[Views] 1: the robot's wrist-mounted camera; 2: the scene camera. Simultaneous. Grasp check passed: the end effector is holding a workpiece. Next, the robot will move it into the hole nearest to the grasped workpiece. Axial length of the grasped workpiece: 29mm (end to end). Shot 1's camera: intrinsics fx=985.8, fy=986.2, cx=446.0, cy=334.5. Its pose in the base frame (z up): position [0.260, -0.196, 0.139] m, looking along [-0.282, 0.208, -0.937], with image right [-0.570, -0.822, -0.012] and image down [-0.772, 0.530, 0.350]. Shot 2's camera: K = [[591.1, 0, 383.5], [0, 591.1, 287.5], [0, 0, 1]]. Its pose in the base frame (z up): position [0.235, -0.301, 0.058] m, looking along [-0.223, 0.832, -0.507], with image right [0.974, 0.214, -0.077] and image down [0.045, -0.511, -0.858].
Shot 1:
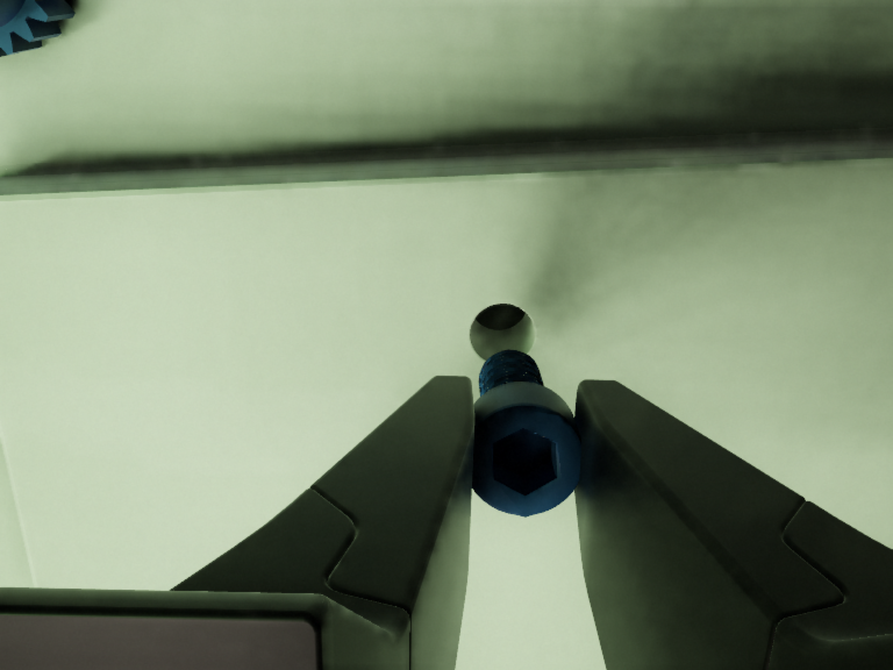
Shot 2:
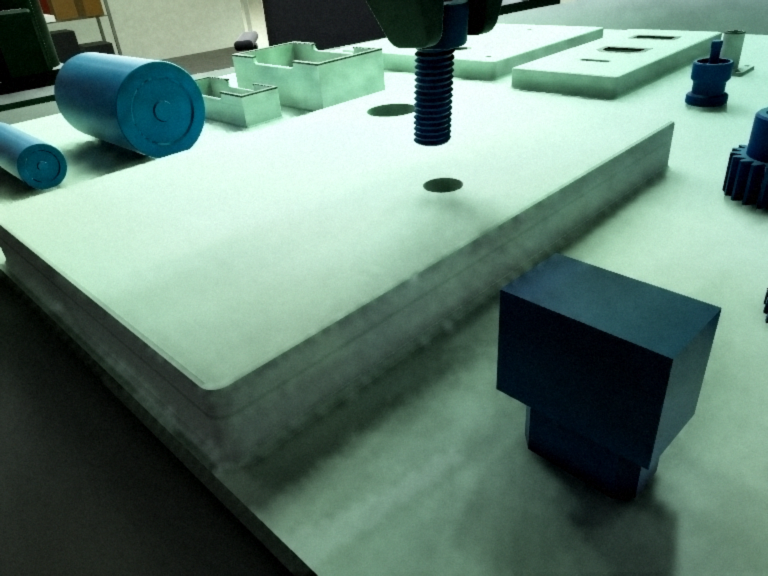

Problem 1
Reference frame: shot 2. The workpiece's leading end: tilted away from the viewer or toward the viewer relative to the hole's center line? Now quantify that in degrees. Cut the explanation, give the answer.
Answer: away, 3 degrees
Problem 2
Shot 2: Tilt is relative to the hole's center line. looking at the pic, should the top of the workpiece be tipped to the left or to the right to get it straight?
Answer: left
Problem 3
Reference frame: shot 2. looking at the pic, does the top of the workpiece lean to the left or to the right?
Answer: right
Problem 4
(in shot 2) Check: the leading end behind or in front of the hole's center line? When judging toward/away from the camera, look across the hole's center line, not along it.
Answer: behind
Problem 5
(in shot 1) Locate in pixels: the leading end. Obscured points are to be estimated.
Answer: (509, 377)
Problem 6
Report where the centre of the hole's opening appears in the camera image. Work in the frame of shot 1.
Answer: (502, 334)
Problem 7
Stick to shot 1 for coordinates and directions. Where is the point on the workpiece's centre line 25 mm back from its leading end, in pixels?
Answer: (521, 450)
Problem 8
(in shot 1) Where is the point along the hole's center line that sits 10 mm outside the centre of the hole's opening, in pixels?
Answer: (505, 361)
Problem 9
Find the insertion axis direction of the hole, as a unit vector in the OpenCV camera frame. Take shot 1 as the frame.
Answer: [0.01, -0.35, 0.94]
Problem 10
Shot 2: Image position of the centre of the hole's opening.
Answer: (442, 184)
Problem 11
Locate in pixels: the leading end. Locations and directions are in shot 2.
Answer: (432, 140)
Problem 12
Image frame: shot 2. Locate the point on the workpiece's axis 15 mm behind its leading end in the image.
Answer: (434, 70)
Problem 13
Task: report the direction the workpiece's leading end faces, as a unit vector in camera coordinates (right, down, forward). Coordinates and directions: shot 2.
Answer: [0.02, 0.83, 0.56]
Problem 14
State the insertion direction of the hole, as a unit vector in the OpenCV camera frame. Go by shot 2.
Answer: [0.08, 0.86, 0.51]
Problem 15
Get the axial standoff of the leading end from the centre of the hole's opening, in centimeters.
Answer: 1.00 cm
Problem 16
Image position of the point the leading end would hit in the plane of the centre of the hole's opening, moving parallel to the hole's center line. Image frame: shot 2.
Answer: (433, 183)
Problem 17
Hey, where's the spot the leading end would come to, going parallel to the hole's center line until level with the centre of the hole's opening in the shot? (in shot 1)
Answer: (506, 350)
